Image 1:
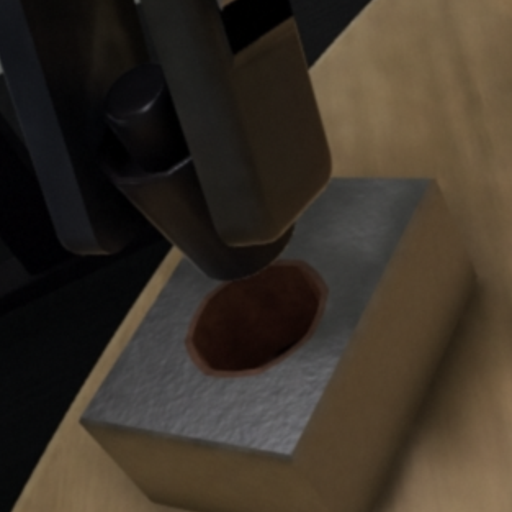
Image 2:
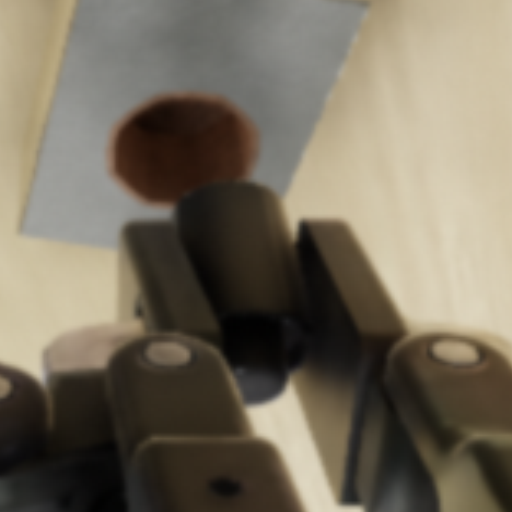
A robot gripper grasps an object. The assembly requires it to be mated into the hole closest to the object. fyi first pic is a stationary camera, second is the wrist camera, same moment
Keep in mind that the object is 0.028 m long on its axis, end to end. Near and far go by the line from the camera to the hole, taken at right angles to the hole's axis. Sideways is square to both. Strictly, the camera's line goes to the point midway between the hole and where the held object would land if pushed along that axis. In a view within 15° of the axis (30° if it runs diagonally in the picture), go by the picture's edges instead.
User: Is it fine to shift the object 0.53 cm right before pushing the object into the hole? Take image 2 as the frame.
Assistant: No. That move goes the wrong way. Tilt the object's back end 9° towards the camera, pivoting on its leading end. Shift the object 0.53 cm left. Then push it straight in.
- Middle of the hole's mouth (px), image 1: (255, 316)
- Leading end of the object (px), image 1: (243, 233)
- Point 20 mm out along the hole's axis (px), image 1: (192, 219)
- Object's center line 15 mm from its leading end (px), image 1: (191, 163)
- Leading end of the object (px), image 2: (227, 215)
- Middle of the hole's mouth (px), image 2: (182, 153)
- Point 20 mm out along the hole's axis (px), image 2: (190, 245)
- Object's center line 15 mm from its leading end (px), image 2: (238, 303)
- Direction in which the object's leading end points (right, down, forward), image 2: [0.02, -0.80, 0.60]
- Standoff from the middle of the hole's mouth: 1.52 cm
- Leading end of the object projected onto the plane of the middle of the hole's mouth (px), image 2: (218, 146)
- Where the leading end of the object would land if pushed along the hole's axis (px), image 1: (289, 307)
